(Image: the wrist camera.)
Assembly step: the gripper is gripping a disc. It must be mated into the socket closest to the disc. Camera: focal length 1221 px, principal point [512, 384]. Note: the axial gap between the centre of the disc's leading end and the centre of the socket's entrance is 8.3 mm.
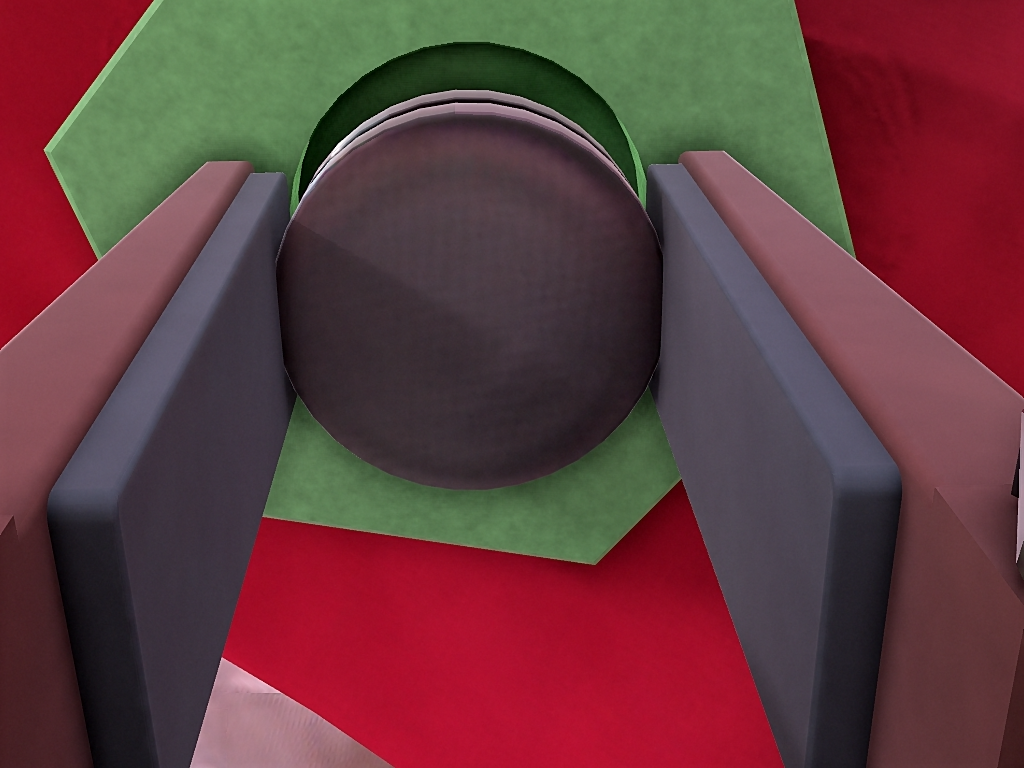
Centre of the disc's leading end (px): [470, 270]
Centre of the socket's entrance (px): [471, 227]
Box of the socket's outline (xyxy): [289, 42, 648, 393]
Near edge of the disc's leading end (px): [455, 88]
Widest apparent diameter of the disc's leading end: 357 px
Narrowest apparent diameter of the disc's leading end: 342 px
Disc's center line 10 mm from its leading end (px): [471, 303]
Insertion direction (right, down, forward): [-0.05, -0.38, 0.92]
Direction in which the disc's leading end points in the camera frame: [-0.04, -0.37, 0.93]
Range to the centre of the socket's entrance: 12.1 cm
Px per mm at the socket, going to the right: 10.2
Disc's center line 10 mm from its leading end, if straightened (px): [472, 304]
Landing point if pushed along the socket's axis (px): [468, 245]
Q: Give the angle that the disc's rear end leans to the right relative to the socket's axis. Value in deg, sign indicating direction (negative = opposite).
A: -1
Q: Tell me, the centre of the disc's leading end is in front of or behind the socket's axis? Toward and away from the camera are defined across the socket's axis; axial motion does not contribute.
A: Behind
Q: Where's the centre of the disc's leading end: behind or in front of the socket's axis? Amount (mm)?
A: 1.9 mm behind
